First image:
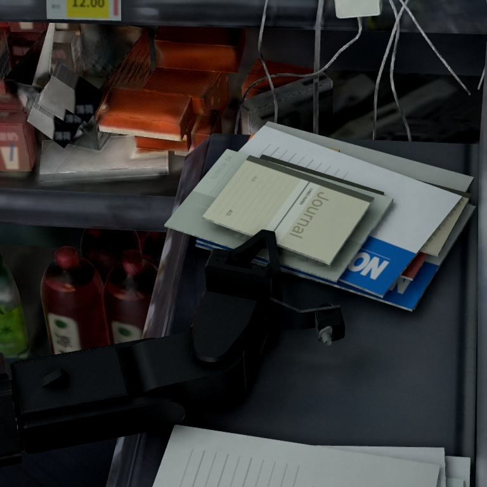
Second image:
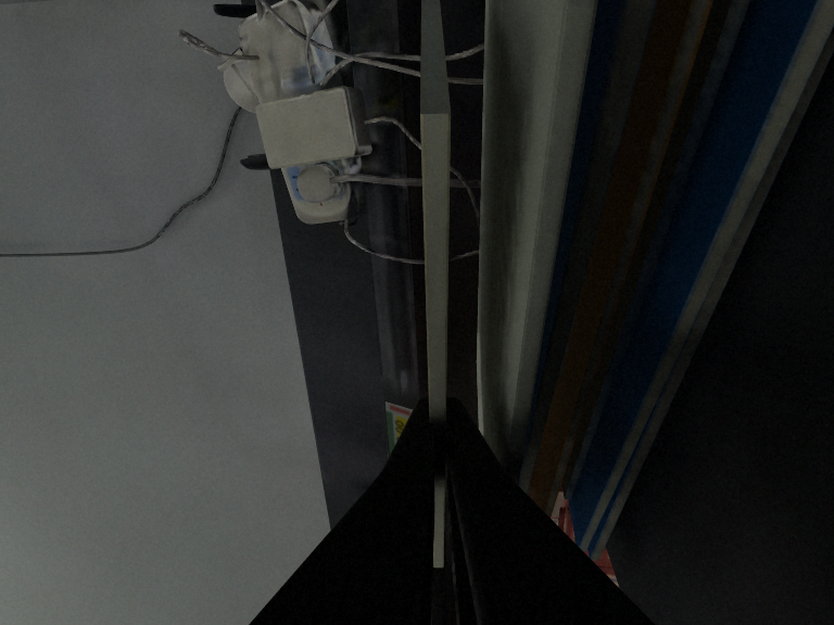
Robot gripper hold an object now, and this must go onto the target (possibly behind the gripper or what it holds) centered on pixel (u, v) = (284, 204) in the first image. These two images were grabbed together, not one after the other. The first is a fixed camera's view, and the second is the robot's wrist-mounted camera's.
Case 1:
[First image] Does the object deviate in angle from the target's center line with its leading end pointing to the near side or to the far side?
Far side
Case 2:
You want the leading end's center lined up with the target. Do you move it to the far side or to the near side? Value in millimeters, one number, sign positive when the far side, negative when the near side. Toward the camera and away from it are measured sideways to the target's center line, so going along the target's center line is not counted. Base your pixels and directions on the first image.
23.7
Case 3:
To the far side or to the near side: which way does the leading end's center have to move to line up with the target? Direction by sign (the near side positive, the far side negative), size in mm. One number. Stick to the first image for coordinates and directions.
-23.7
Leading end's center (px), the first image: (288, 209)
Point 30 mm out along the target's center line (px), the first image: (283, 182)
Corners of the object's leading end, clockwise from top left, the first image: (250, 157), (374, 199), (329, 265), (202, 218)
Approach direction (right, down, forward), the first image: [0.05, 0.74, 0.67]
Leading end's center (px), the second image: (440, 298)
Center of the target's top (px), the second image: (483, 296)
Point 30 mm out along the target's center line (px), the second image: (398, 296)
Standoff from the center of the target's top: 13.7 mm
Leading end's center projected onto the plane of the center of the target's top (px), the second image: (486, 298)
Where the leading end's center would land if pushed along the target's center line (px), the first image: (289, 219)
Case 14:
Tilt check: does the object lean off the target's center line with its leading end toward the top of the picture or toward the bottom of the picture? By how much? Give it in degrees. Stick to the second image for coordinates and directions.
Up, 1°
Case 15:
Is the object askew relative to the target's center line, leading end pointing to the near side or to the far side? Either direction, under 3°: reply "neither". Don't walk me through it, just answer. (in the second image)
Far side
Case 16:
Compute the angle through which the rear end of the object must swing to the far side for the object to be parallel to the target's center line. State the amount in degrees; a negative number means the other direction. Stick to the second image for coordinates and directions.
4
